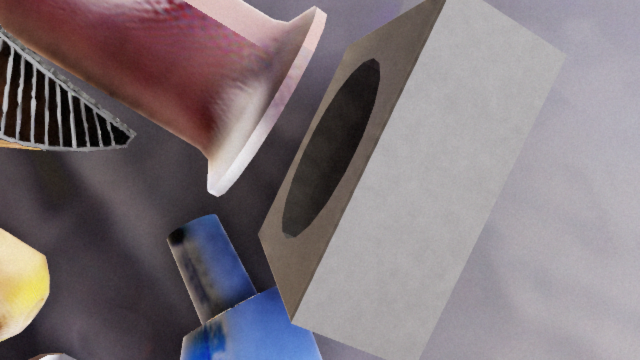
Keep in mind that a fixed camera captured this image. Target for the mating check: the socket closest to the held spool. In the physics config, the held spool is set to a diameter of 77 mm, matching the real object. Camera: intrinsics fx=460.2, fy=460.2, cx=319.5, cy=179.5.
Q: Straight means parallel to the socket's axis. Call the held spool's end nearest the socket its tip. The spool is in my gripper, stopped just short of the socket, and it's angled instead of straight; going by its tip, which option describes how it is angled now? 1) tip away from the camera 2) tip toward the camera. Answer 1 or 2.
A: 1

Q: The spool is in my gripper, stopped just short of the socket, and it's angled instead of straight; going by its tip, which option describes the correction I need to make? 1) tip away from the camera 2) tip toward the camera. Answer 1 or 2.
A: 2

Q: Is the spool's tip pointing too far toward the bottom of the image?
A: Yes

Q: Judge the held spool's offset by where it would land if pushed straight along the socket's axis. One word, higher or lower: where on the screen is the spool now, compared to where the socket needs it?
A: higher

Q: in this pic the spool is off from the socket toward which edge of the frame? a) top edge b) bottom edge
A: a

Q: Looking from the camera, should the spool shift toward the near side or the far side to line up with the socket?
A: Far side

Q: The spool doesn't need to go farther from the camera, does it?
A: Yes, it does.
